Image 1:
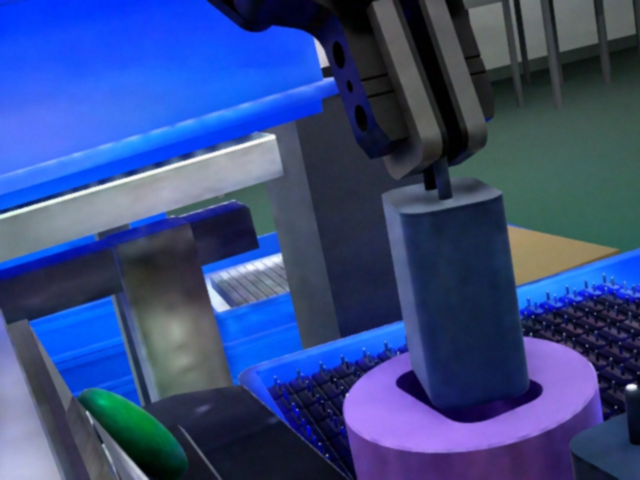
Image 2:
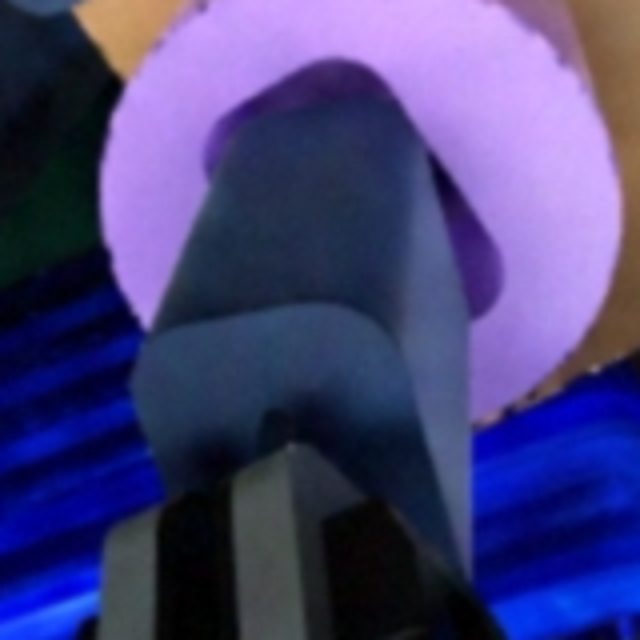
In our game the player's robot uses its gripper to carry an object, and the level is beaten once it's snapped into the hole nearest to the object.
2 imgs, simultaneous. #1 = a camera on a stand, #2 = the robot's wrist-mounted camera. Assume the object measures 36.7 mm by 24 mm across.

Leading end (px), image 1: (467, 377)
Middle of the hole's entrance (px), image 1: (465, 385)
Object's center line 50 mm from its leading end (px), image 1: (436, 184)
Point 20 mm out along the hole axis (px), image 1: (452, 310)
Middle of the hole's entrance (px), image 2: (353, 216)
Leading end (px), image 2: (347, 239)
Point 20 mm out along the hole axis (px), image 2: (340, 297)
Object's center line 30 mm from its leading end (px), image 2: (322, 381)
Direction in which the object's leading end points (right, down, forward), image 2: [0.15, -0.30, 0.94]
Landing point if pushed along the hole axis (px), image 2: (348, 237)
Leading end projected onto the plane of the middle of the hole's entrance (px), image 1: (468, 380)
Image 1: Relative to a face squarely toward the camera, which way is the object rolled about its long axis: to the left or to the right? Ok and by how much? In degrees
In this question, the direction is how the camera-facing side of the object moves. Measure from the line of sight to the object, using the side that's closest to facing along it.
Right, 12°
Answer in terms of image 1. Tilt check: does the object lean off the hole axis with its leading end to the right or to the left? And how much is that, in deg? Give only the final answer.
Left, 1°
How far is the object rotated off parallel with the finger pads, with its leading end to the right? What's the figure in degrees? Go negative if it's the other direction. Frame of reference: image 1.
0
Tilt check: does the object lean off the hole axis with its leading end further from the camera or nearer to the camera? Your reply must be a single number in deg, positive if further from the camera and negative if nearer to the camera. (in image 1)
-2
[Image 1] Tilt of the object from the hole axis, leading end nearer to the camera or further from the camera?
Nearer
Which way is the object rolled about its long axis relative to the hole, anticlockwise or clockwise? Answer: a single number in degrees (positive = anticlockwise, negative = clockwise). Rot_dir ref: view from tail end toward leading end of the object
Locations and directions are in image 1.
-19
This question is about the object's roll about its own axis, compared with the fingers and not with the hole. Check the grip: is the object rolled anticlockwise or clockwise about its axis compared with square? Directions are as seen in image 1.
Clockwise
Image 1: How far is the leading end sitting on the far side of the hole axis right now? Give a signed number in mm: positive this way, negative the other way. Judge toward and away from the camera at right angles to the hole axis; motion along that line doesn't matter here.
2.6
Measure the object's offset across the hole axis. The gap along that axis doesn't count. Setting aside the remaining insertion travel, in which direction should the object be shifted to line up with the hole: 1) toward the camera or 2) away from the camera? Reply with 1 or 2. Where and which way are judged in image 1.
1
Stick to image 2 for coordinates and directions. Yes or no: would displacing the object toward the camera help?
Yes
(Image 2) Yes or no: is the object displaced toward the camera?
No
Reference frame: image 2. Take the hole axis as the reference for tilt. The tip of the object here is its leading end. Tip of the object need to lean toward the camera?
No
